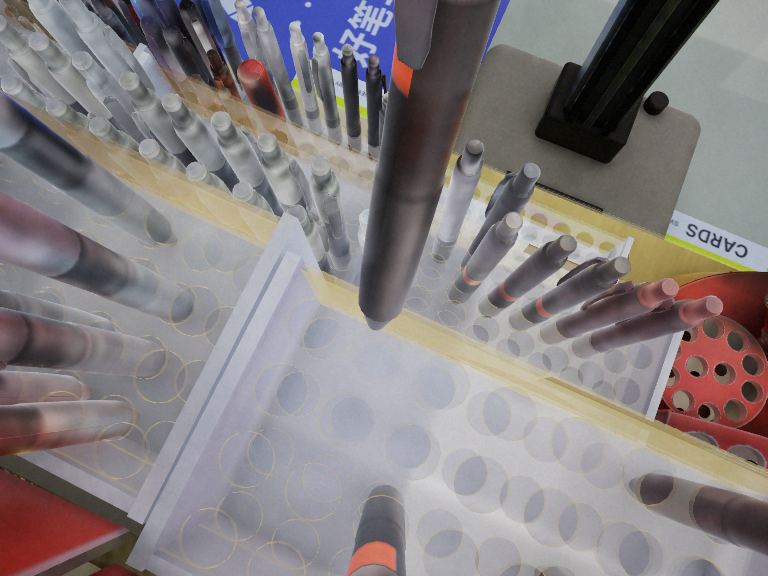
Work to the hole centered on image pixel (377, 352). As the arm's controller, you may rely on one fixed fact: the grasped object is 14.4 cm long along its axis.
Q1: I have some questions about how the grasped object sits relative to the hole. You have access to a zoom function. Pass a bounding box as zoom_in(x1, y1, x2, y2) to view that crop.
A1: zoom_in(270, 240, 460, 430)
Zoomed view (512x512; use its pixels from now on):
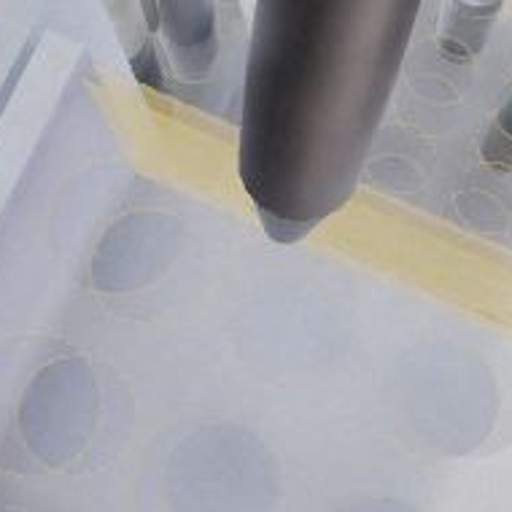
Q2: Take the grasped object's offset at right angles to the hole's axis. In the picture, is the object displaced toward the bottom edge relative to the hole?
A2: No
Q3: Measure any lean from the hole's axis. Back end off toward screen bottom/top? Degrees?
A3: Toward screen top, 13°
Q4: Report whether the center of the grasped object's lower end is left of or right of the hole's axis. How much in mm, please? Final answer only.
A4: left, 0.4 mm
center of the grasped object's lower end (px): (284, 227)
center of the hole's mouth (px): (289, 303)
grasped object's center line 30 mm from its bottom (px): (322, 64)
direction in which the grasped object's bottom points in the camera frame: [-0.10, 0.45, 0.89]
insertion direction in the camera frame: [-0.01, 0.24, 0.97]
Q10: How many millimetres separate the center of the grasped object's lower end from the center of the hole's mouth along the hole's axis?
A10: Hard to tell when looking along the axis: roughly 0 to 14 mm. A side view would help.
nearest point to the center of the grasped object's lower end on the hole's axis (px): (288, 300)
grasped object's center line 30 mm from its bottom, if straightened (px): (282, 154)
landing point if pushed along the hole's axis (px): (285, 231)
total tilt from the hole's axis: 14°
